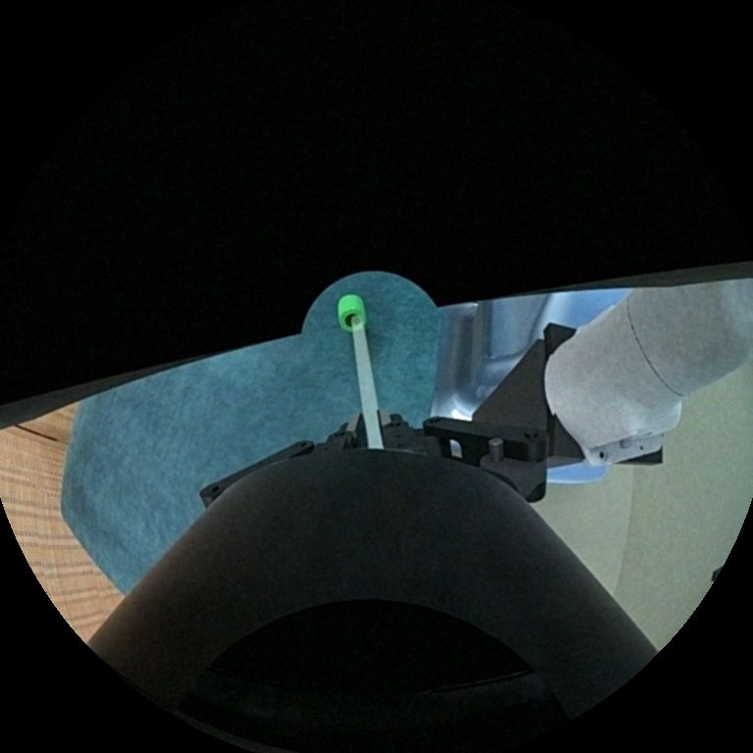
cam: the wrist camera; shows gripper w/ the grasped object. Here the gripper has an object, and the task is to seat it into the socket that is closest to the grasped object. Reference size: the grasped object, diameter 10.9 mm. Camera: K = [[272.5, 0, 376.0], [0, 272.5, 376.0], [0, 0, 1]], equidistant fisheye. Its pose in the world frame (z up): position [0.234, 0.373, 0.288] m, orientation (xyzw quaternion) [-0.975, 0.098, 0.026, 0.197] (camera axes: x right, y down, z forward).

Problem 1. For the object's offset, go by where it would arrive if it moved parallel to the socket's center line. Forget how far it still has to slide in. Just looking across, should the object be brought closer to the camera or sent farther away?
farther away
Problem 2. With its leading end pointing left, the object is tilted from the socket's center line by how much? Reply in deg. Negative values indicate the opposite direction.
0
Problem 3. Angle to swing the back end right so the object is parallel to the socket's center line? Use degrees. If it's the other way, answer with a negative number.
0
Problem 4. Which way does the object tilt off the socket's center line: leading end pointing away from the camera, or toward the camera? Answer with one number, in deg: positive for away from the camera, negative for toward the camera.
0
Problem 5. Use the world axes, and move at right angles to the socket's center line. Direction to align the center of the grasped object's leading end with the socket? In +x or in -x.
-x
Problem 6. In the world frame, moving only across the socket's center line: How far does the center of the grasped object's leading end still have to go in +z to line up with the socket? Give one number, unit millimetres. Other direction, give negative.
-7.1
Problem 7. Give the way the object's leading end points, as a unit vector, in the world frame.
[0.00, 0.93, -0.36]
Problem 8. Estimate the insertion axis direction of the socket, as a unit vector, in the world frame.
[0.00, 0.93, -0.36]
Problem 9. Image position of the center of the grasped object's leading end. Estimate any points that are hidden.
(356, 319)
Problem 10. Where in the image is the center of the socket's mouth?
(352, 320)
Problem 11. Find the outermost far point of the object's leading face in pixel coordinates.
(357, 324)
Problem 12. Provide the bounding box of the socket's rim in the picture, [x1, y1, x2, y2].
[344, 313, 360, 326]
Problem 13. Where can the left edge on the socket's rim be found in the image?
(344, 321)
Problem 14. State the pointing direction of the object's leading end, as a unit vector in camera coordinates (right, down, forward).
[-0.14, -0.71, 0.69]
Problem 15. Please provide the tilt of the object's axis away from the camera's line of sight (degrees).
34
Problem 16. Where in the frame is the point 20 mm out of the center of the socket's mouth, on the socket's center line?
(354, 331)
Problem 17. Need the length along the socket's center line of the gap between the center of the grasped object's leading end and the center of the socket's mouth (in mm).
12.1
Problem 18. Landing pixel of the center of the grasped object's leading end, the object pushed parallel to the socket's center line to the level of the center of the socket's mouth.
(356, 313)
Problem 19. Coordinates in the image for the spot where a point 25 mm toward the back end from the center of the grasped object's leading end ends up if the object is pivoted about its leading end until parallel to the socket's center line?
(359, 334)
